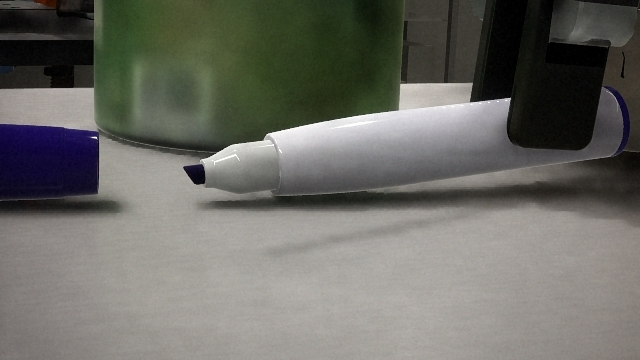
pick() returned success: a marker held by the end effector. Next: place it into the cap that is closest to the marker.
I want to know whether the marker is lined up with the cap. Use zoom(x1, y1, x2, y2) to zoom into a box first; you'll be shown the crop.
zoom(70, 0, 370, 300)
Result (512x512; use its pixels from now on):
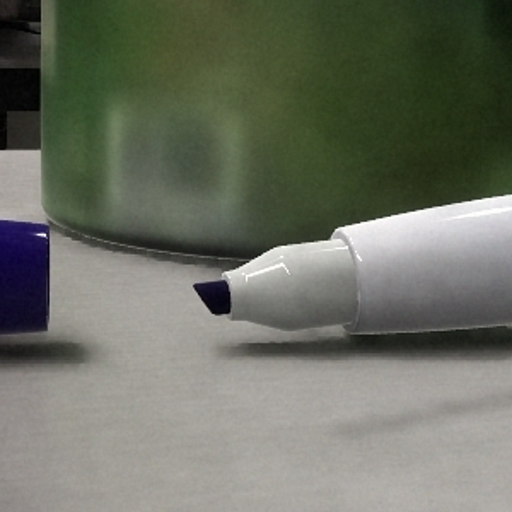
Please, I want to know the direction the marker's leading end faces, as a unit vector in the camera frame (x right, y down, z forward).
[-0.93, 0.13, -0.33]
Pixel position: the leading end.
[193, 294]
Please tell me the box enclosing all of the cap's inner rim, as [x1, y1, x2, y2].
[47, 231, 49, 324]
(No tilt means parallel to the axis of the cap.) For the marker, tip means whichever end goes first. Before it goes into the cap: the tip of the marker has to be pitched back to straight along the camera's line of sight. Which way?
Away from the lens
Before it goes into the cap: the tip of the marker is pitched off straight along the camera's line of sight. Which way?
Toward the lens
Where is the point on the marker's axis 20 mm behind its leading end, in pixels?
[332, 276]
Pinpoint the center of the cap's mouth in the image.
[48, 278]
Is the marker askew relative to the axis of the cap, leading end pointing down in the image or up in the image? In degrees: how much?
8° down
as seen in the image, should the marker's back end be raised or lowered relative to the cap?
it should be lowered.
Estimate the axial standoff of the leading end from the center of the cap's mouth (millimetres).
19.5
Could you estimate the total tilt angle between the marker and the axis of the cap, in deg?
13
